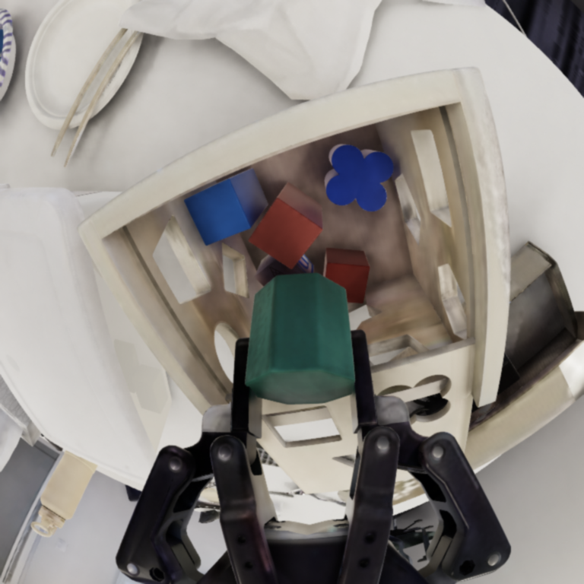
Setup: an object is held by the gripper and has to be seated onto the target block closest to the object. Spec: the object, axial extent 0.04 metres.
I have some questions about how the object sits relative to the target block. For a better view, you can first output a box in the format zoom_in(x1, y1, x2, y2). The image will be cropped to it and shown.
zoom_in(90, 100, 410, 420)
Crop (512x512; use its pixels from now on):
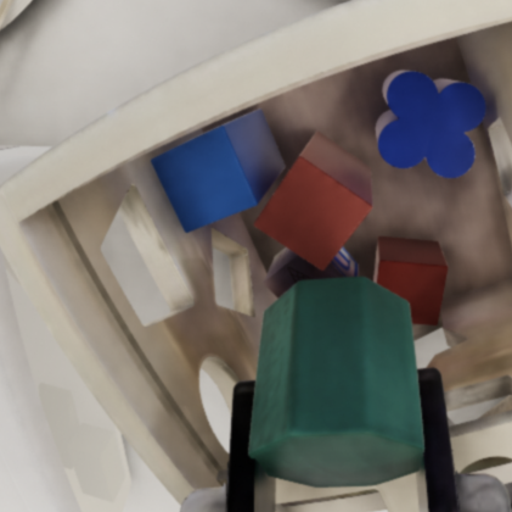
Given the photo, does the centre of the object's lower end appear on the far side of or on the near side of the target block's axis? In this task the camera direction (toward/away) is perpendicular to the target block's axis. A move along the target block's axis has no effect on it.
Far side
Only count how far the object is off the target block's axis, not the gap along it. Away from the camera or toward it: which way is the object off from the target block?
away
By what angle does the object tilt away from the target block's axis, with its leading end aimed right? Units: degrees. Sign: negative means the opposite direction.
-8
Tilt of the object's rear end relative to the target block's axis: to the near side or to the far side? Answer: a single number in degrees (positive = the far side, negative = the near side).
21
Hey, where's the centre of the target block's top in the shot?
(311, 216)
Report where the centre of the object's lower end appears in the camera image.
(338, 323)
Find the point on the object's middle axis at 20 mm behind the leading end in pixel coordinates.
(338, 389)
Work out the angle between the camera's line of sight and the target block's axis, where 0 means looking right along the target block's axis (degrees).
20 degrees
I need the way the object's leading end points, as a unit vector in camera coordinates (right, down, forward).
[0.02, -0.79, 0.62]
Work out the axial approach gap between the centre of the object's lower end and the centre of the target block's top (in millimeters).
39 mm
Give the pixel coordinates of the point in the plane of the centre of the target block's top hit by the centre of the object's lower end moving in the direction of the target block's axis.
(344, 264)
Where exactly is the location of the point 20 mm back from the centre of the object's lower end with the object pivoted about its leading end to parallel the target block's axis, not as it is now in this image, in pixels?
(333, 368)
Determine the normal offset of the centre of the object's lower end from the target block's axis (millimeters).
20 mm
